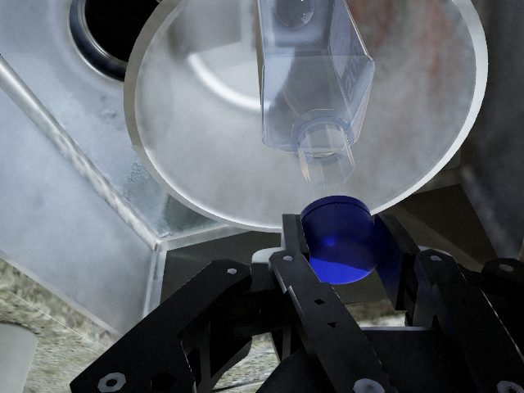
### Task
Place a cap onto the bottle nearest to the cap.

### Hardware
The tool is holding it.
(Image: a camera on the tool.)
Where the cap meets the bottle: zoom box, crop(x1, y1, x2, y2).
crop(260, 110, 430, 280)
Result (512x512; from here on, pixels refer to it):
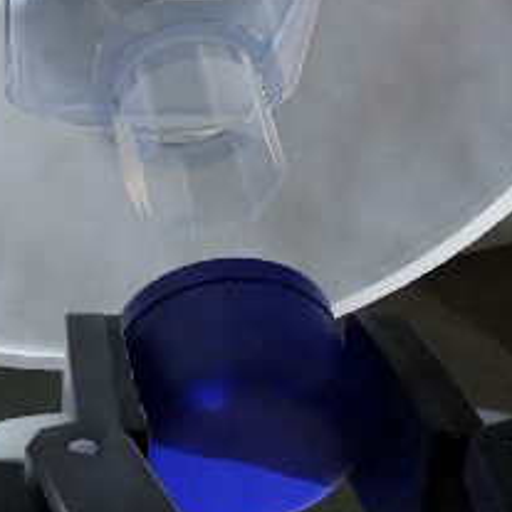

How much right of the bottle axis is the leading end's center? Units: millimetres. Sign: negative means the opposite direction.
-3

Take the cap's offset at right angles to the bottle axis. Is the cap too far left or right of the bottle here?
left

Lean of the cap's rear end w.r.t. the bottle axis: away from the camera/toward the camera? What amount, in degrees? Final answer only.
toward, 7°
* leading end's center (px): [222, 341]
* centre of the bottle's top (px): [207, 181]
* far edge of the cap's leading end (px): [238, 413]
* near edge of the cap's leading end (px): [203, 260]
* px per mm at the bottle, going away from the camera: 4.4
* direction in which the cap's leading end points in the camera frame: [-0.01, -0.66, 0.76]
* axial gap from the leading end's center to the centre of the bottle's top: 32 mm
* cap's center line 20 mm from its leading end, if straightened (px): [247, 461]
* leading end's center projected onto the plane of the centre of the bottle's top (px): [188, 182]
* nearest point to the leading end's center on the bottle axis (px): [243, 339]
